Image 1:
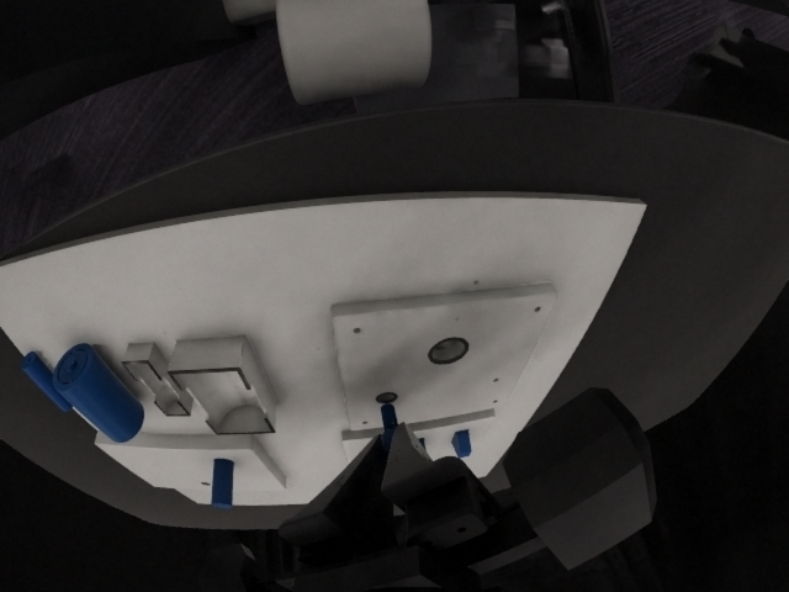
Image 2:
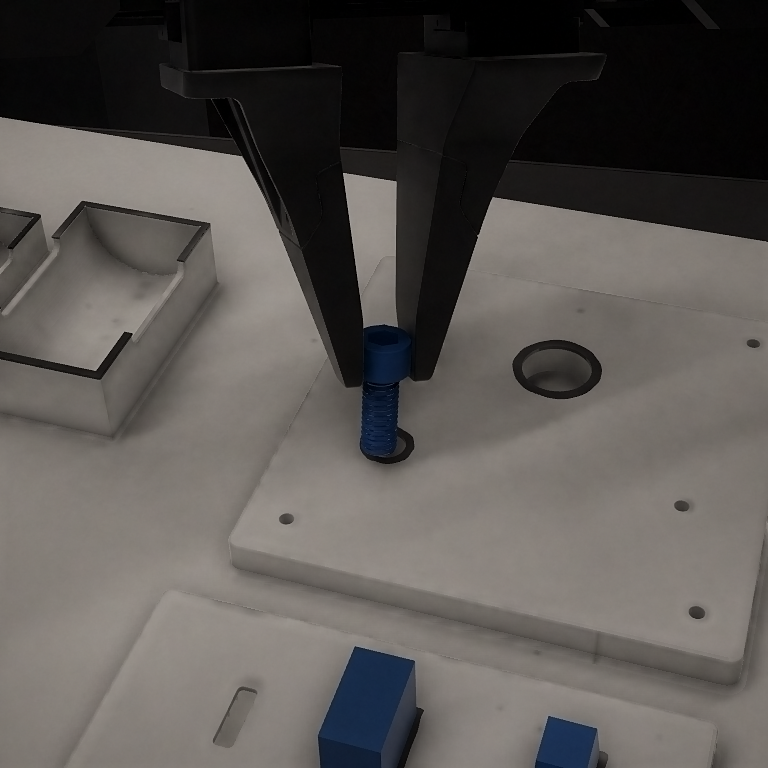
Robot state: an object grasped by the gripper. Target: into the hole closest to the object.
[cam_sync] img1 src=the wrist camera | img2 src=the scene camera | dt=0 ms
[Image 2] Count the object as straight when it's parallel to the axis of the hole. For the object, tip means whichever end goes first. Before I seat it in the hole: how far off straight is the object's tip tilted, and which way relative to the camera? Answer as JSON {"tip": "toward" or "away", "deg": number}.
{"tip": "toward", "deg": 11}
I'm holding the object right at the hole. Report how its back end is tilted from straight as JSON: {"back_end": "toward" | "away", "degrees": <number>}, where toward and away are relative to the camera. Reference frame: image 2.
{"back_end": "away", "degrees": 11}
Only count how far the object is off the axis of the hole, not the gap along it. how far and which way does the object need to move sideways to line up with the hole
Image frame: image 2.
1.9 mm right
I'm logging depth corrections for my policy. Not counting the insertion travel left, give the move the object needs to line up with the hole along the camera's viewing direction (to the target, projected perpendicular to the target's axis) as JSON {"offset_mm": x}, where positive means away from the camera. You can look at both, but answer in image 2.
{"offset_mm": 5.0}
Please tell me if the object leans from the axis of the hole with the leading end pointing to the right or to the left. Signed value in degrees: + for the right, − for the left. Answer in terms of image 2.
-4
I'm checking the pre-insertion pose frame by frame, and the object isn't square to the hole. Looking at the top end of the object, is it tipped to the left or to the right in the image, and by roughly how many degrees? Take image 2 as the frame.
To the right, about 4°
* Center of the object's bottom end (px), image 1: [387, 407]
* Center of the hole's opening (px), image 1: [386, 398]
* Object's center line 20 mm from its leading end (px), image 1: [393, 434]
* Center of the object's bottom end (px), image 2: [378, 447]
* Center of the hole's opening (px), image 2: [386, 444]
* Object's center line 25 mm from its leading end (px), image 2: [382, 352]
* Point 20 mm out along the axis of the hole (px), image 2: [385, 379]
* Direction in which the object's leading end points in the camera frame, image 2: [-0.04, 0.86, 0.50]
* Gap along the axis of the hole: 3.7 mm
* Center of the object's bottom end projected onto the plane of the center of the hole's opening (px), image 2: [379, 459]
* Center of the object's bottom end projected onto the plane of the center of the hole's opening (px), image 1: [386, 402]
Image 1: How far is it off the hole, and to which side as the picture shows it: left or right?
0.7 mm to the left
